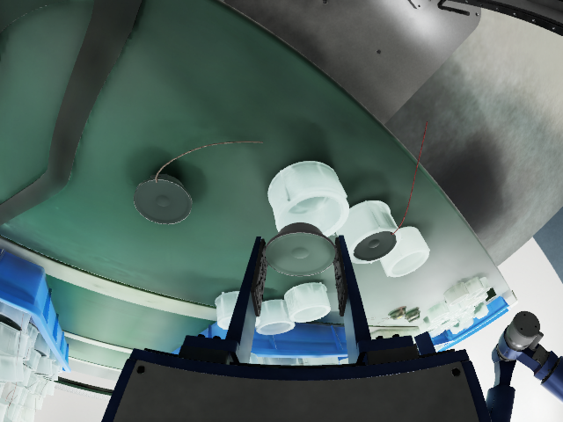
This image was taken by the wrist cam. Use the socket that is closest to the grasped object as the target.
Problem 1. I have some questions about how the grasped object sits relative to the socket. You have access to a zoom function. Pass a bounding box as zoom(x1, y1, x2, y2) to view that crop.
zoom(220, 160, 370, 310)
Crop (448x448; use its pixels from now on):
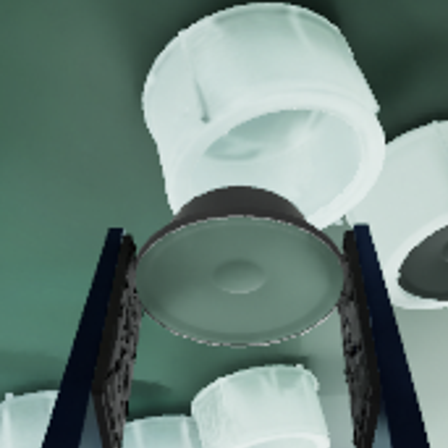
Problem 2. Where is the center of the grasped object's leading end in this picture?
(239,227)
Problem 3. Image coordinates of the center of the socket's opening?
(279,177)
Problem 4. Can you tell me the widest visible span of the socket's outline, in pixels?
178 px
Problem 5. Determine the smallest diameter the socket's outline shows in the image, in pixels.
116 px
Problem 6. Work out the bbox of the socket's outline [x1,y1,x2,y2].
[191, 110, 364, 234]
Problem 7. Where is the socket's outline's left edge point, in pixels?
(193,203)
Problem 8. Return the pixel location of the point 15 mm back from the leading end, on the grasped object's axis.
(239,273)
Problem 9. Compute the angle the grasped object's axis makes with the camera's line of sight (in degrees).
48°
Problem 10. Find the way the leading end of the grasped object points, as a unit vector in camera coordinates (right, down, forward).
[0.05, -0.68, 0.74]
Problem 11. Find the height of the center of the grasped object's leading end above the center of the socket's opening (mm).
18.0 mm
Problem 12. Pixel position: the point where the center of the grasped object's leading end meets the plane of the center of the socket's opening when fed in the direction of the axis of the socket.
(225,176)
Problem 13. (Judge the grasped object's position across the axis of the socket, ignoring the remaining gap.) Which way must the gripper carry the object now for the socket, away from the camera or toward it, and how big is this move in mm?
Away from the camera, 6.9 mm.
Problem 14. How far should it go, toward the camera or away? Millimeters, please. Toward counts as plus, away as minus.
-6.9 mm
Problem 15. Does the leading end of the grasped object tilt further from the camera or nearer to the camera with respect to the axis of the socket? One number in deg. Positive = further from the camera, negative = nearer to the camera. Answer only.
+6
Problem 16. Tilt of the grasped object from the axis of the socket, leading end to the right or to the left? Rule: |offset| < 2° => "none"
right
